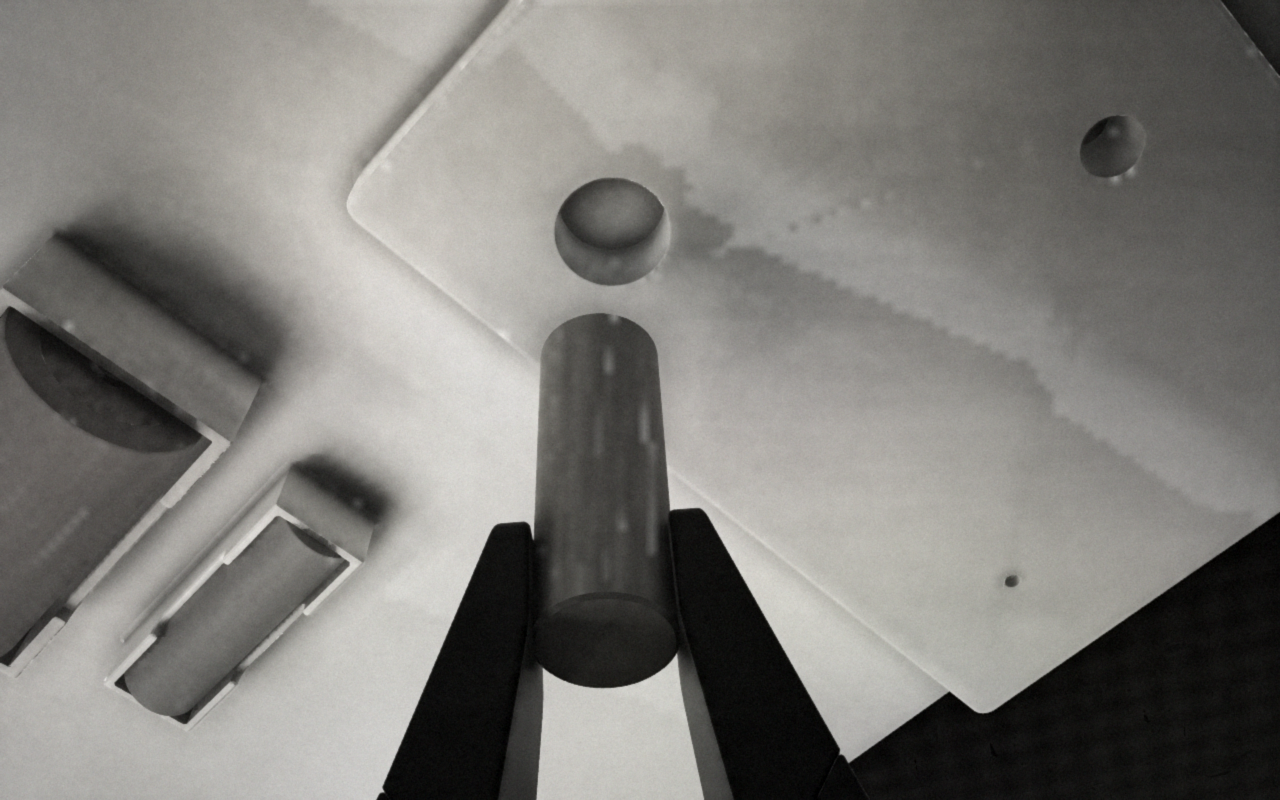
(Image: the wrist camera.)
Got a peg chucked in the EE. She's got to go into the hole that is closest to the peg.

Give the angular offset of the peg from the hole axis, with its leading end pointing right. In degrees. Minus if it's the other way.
-1
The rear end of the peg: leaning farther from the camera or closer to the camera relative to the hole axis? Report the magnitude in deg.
Farther, 10°
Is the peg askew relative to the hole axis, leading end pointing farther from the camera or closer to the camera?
Closer
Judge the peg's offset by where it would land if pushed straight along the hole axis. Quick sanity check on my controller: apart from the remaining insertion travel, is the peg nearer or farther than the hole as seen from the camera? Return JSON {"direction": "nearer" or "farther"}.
{"direction": "farther"}
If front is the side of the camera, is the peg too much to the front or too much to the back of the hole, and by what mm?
Too much to the back, 10.6 mm.
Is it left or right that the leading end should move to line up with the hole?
Right
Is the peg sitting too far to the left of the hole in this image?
Yes
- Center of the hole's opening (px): [612, 233]
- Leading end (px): [599, 358]
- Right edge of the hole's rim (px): [670, 232]
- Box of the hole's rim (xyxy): [555, 179, 668, 285]
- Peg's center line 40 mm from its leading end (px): [603, 579]
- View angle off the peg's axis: 38°
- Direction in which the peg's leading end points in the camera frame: [-0.04, -0.65, 0.76]
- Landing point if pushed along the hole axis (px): [599, 298]
